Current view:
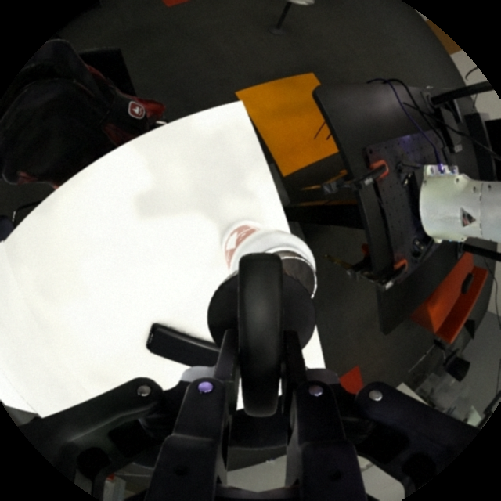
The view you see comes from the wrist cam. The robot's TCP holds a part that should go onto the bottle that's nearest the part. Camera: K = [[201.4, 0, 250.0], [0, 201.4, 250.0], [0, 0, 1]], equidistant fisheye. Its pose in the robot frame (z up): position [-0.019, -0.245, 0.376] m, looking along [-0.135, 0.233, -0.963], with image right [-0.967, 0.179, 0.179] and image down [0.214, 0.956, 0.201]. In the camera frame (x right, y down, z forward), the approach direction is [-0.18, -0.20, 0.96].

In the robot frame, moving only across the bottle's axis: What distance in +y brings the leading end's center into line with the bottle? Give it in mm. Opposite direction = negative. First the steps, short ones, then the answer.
Move right ≈ 29.6 mm, along [-0.98, 0.18, 0.00]
Move down in the image ≈ -2.9 mm, along [0.18, 0.98, 0.00]
y: 29.6 × 0.18 + -2.9 × 0.98 = 2.5 mm
Answer: 2.5

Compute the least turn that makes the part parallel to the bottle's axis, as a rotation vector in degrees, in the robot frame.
[-7, -13, 0]

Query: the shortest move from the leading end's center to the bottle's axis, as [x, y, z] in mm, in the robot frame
[-29.7, 2.6, 0.0]

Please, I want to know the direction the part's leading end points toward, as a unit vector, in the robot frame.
[-0.22, 0.13, -0.97]

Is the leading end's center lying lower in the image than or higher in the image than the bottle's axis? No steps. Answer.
Lower

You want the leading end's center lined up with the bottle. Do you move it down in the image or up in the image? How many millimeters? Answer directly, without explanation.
2.9 mm up

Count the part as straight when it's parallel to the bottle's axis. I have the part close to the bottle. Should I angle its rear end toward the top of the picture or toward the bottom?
Bottom

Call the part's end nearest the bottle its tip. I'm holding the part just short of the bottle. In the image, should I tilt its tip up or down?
Up

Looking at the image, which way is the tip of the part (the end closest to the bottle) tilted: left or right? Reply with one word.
right

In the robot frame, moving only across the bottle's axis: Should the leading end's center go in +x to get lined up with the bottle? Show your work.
Move right ≈ 29.6 mm, along [-0.98, 0.18, 0.00]
Move down in the image ≈ -2.9 mm, along [0.18, 0.98, 0.00]
x: 29.6 × -0.98 + -2.9 × 0.18 = -29.5 mm
Answer: No
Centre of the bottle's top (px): (288, 288)
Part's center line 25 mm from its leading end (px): (261, 325)
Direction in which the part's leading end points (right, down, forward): [0.06, -0.12, 0.99]
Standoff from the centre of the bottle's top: 26.9 mm
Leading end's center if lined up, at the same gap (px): (300, 301)
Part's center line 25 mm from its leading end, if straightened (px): (271, 328)
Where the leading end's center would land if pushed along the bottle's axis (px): (254, 294)
